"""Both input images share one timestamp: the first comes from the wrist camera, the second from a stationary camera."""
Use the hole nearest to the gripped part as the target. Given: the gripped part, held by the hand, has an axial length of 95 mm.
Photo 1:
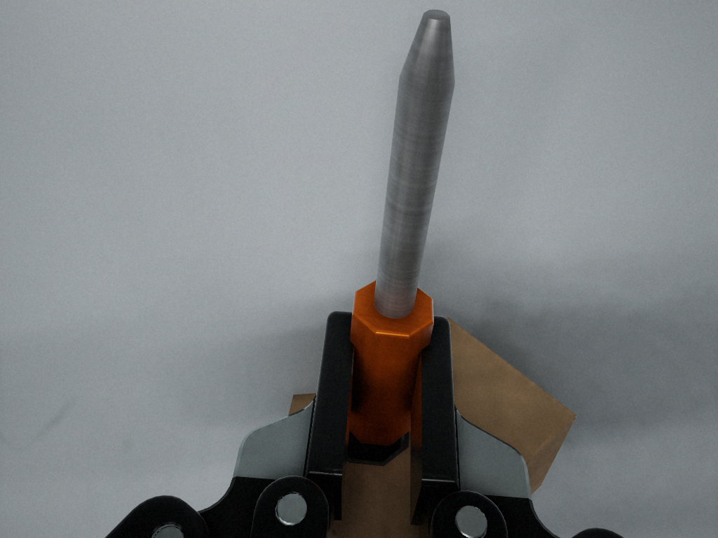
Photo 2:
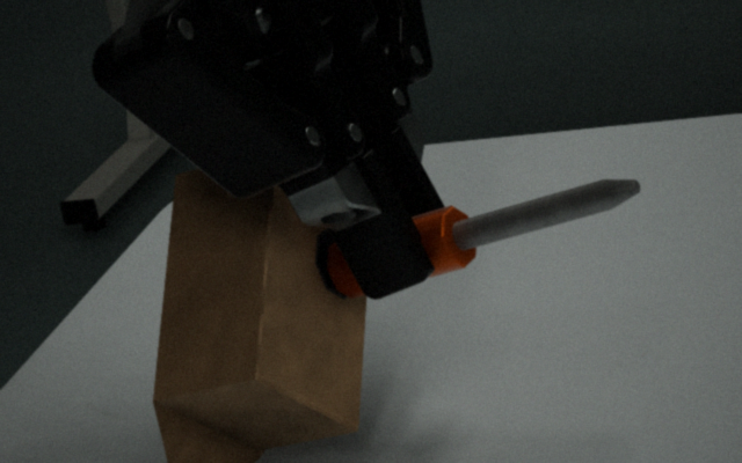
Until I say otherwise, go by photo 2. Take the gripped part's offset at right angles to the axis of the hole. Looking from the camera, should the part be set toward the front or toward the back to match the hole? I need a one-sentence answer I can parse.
It should be set toward the back.
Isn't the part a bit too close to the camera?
Yes
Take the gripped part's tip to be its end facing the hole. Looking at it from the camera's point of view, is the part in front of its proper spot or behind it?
front
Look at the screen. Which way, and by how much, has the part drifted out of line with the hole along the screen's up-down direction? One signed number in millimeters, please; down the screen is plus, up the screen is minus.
+2 mm
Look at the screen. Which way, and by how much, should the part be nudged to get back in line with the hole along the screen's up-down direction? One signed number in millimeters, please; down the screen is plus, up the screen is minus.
-2 mm
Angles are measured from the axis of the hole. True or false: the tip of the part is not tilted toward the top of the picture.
True
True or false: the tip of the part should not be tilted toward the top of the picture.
False
